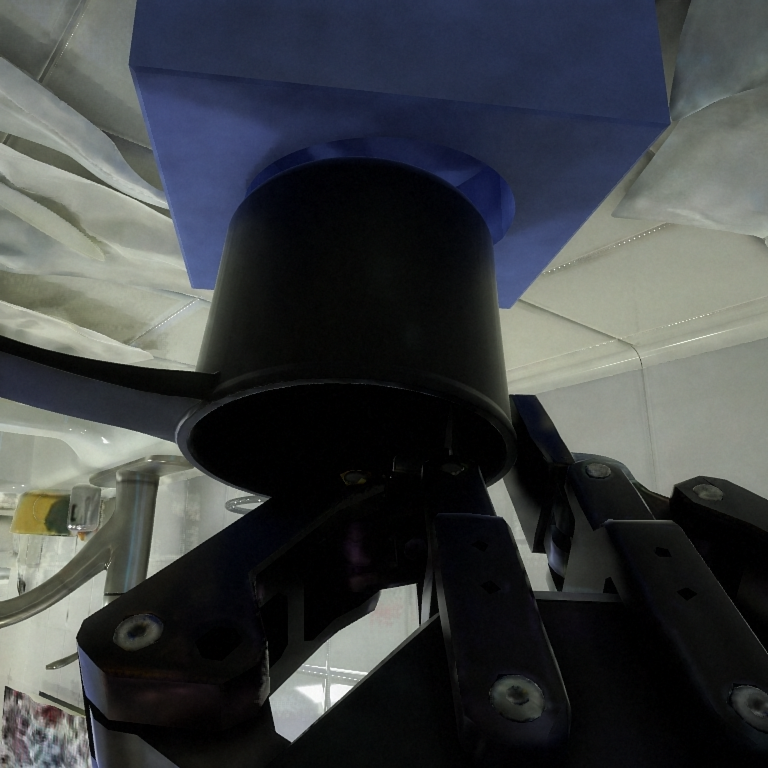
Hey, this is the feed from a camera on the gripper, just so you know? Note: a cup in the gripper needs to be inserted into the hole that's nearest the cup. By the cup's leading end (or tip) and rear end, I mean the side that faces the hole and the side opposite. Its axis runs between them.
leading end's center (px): (359, 247)
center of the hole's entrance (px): (379, 220)
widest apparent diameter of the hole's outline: 271 px
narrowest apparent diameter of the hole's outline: 139 px
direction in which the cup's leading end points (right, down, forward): [0.01, -0.88, 0.48]
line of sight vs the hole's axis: 60.5°
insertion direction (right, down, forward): [0.00, -0.96, 0.28]
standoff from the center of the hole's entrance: 8.9 mm
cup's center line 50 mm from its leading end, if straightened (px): (357, 427)
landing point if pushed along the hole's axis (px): (360, 218)
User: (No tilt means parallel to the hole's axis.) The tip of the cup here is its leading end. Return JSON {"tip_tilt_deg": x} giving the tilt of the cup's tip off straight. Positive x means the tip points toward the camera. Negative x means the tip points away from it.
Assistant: {"tip_tilt_deg": -12.7}
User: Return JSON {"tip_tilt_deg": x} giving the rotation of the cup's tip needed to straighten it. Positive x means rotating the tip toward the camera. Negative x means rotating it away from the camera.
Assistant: {"tip_tilt_deg": 12.7}
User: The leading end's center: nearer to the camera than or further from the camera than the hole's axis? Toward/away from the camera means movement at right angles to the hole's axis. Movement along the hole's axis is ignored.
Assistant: nearer
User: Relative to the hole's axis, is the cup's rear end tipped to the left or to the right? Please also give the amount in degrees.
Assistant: left, 0.6°
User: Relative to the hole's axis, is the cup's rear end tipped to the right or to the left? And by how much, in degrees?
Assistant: left, 0.6°
